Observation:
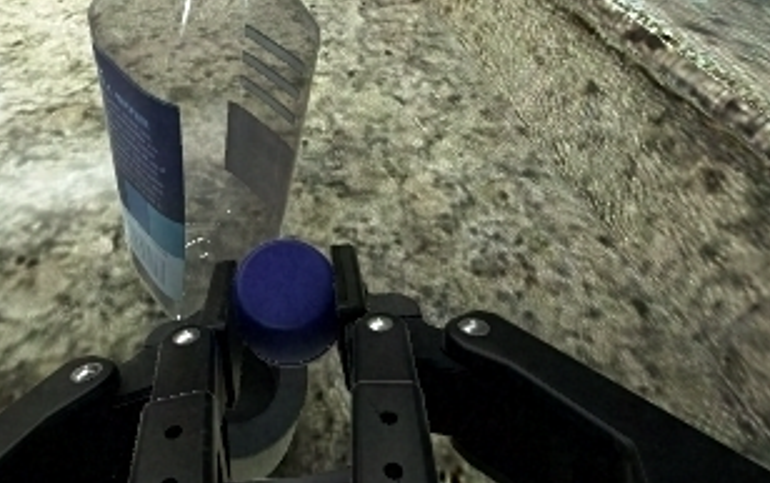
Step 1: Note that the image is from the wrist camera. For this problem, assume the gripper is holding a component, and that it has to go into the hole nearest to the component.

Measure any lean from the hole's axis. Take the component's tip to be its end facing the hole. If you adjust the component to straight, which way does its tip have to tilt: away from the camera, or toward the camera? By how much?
Toward the camera, 7.6 degrees

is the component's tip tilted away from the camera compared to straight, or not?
yes

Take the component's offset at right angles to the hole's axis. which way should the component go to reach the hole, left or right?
left

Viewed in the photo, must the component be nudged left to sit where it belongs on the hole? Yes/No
Yes

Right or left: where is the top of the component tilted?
left

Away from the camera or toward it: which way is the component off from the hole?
away

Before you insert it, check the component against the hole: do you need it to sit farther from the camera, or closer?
Closer
